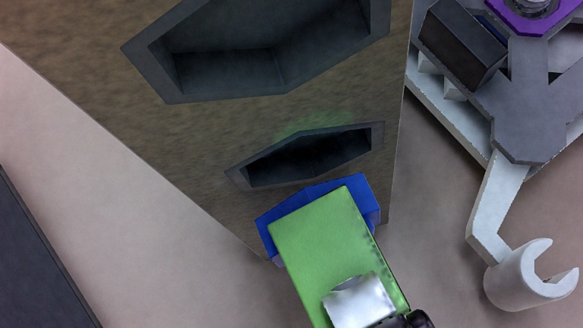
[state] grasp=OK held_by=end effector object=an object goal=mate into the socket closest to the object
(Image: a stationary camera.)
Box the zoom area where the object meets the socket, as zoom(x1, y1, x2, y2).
zoom(180, 68, 440, 328)
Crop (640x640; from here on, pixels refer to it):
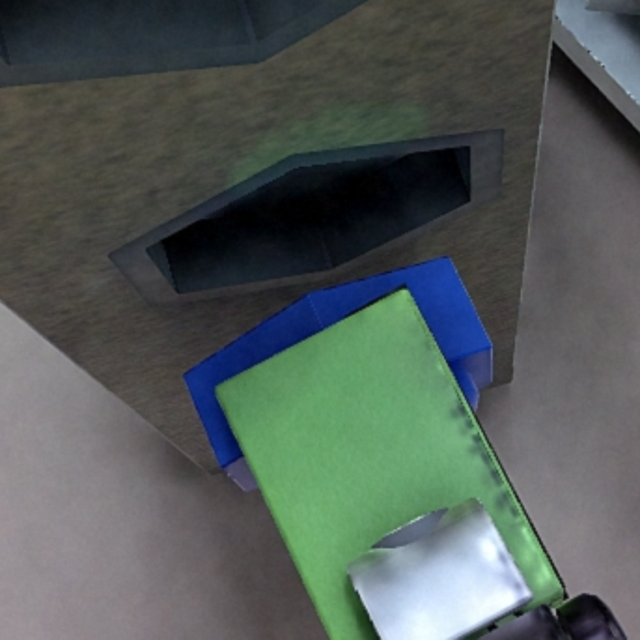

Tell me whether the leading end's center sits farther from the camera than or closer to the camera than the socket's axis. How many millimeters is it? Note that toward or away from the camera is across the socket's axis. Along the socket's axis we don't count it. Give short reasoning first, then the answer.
Leading end at (323, 333), socket at (315, 224)
Gap along the axis ≈ 12.0 mm
Pushed straight in, it lands at (295, 243)
Its miss has a component of 12.3 px farther from the camera
Scale that way ≈ 2.34 px/mm
Offset = 12.3 / 2.34 = 5.3 mm
Answer: 5.3 mm farther

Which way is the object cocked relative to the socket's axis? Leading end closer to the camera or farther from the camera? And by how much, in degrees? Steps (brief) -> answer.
Leading end at (323, 333)
10 mm back along its center line: (356, 407)
If it were straight, that would be at (347, 411)
The difference has a component of 0.3 px closer to the camera
At about 1.5 px/mm, that's 0.3 / 1.5 = 0.2 mm
Its back end leans asin(0.2 / 10) = 1° that way, so its leading end points farther from the camera
Answer: 1 degree farther

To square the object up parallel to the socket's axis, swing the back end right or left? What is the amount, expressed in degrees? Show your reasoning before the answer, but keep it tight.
Leading end at (323, 333)
10 mm back along its center line: (356, 407)
If it were straight, that would be at (347, 411)
The difference has a component of 9.8 px right
At about 8.34 px/mm, that's 9.8 / 8.34 = 1.2 mm
Its back end leans asin(1.2 / 10) = 7° that way, so its leading end points left
Answer: 7 degrees left
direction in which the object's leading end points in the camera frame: [-0.39, -0.87, 0.31]
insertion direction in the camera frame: [-0.28, -0.92, 0.29]
